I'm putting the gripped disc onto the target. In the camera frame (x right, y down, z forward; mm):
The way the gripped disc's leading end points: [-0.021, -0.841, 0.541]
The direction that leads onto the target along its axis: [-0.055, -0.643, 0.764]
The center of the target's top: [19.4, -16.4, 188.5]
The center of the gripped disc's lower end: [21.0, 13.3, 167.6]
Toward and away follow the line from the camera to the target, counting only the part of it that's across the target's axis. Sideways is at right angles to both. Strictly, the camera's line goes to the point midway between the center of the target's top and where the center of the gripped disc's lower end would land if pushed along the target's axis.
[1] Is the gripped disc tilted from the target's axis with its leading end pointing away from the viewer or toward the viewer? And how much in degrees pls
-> toward, 16°
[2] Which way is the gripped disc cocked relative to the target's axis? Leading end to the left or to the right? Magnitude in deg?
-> right, 6°
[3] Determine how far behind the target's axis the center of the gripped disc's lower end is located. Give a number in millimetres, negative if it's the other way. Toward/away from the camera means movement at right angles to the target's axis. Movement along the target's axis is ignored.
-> 8.9
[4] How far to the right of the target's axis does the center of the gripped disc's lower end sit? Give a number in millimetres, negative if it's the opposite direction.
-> -2.5
